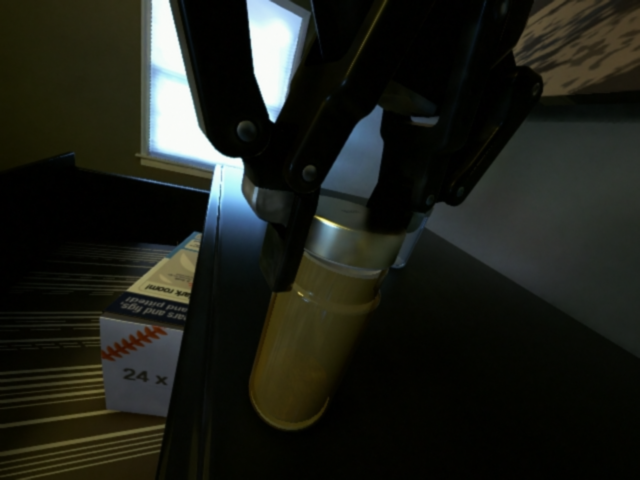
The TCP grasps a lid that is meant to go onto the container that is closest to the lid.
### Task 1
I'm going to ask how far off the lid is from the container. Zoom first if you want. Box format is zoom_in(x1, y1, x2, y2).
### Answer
zoom_in(230, 170, 400, 340)
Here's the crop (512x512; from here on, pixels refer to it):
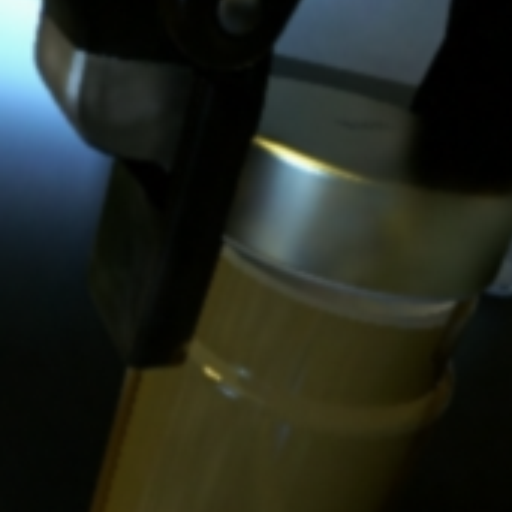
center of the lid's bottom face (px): x=334, y=217
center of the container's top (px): x=308, y=310
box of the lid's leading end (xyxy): [173, 154, 495, 305]
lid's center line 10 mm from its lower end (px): x=356, y=148
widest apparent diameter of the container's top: 312 px
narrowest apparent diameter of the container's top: 153 px
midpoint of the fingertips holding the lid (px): x=277, y=330
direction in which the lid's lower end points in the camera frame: [-0.26, 0.90, 0.35]
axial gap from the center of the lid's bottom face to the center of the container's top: 12.7 mm
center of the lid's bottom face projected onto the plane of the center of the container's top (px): x=305, y=296

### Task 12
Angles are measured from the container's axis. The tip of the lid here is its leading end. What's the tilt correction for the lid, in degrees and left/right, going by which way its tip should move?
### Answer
2.0° left

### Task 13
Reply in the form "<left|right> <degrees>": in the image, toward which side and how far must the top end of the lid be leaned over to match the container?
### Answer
right 2.0

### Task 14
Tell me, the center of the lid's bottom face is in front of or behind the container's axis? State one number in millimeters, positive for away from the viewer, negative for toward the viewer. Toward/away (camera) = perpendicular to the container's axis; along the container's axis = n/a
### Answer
3.6
